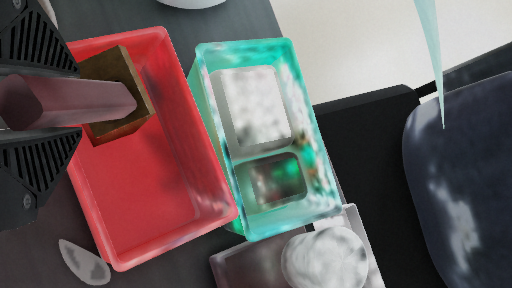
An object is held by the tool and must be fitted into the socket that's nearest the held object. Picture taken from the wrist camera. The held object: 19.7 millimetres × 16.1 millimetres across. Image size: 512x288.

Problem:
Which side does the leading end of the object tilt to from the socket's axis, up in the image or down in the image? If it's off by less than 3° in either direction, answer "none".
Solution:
none

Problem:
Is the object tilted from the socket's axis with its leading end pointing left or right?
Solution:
right

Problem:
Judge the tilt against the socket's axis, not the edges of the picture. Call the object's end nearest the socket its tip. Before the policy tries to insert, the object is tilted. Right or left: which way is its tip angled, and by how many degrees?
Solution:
Right, 6 degrees

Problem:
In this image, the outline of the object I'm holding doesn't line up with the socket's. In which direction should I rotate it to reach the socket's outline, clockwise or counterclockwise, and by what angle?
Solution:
Clockwise, 12°.

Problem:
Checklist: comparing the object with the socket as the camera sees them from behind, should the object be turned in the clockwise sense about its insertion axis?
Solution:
Yes

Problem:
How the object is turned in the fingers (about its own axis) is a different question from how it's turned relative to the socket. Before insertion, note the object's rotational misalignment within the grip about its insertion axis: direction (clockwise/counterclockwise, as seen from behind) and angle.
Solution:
Counterclockwise, 35°

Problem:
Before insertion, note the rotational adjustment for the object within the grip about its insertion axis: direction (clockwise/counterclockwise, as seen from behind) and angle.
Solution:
Clockwise, 35°
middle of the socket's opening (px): (111, 100)
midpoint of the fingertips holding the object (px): (48, 102)
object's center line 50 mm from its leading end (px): (85, 101)
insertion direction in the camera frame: [-0.04, -0.11, 0.99]
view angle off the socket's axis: 15°
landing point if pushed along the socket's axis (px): (121, 100)
